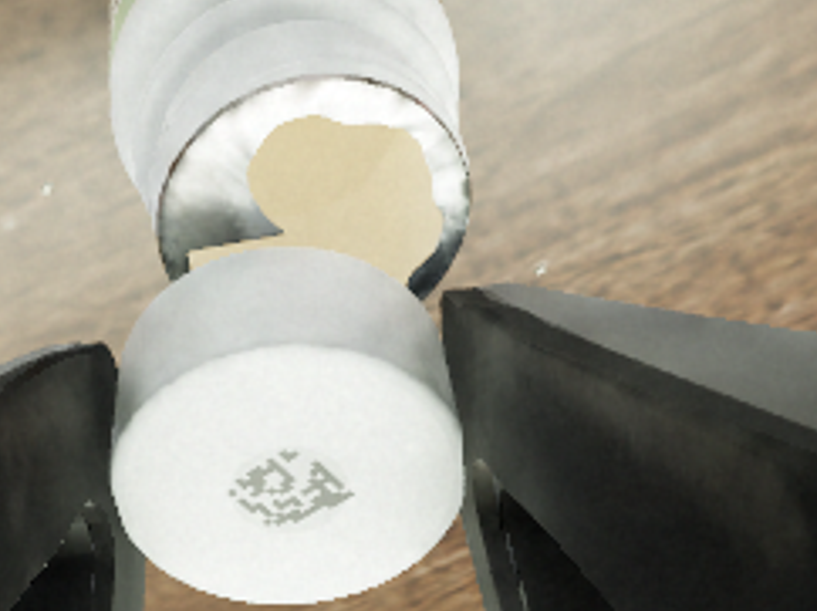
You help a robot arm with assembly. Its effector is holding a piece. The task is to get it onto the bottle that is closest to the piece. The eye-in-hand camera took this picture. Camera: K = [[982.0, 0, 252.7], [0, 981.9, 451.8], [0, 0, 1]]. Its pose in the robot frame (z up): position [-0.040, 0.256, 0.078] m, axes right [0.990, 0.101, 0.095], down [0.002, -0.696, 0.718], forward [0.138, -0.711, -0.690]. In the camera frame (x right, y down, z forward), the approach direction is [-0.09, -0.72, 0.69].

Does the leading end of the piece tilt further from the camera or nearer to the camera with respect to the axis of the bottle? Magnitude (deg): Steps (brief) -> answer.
Leading end at (282, 388)
10 mm back along its center line: (288, 474)
If it were straight, that would be at (298, 482)
The difference has a component of 8.5 px nearer to the camera
At about 9.32 px/mm, that's 8.5 / 9.32 = 0.9 mm
Its rear end leans asin(0.9 / 10) = 5° that way, so its leading end points further from the camera
=> further, 5°
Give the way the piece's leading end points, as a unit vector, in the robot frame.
[0.08, -0.07, -0.99]
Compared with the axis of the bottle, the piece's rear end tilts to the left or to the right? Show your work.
Leading end at (282, 388)
10 mm back along its center line: (288, 474)
If it were straight, that would be at (298, 482)
The difference has a component of 8.4 px to the left
At about 13.96 px/mm, that's 8.4 / 13.96 = 0.6 mm
Its rear end leans asin(0.6 / 10) = 3° that way, so its leading end points to the right
=> left
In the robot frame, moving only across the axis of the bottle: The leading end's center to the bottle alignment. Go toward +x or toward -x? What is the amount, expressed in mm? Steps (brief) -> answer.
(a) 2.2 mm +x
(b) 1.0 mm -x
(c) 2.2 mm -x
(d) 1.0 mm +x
Move to the right ≈ 4.7 mm, along [0.96, 0.29, 0.00]
Move further from the camera ≈ -12.2 mm, along [0.29, -0.96, 0.00]
x: 4.7 × 0.96 + -12.2 × 0.29 = 1.0 mm
=> d
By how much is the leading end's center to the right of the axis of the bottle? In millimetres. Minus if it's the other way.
-4.7
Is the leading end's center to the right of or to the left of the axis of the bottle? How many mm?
left, 4.7 mm
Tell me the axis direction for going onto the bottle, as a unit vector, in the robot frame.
[0.00, 0.00, -1.00]
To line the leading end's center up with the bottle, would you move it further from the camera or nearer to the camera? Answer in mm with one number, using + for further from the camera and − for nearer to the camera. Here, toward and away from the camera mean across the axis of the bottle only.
-12.2
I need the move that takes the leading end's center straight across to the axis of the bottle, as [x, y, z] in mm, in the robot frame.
[1.0, 13.0, 0.0]
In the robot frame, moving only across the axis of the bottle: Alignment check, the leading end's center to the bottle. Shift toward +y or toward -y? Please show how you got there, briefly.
Move to the right ≈ 4.7 mm, along [0.96, 0.29, 0.00]
Move further from the camera ≈ -12.2 mm, along [0.29, -0.96, 0.00]
y: 4.7 × 0.29 + -12.2 × -0.96 = 13.1 mm
=> +y
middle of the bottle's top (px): (315, 230)
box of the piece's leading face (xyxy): [119, 245, 446, 503]
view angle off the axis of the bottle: 35°
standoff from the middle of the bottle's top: 2.3 mm
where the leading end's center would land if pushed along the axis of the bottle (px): (279, 369)
